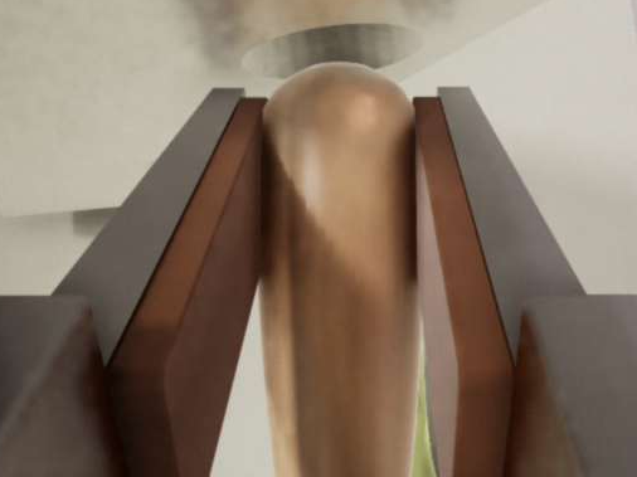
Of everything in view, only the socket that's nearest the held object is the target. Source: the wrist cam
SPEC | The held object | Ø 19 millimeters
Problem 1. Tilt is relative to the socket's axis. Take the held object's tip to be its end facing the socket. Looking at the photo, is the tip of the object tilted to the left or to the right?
To the right.

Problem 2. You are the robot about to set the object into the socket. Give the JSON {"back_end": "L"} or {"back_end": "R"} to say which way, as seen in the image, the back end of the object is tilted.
{"back_end": "L"}

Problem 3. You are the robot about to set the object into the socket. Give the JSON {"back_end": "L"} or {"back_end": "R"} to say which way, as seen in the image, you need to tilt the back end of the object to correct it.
{"back_end": "R"}
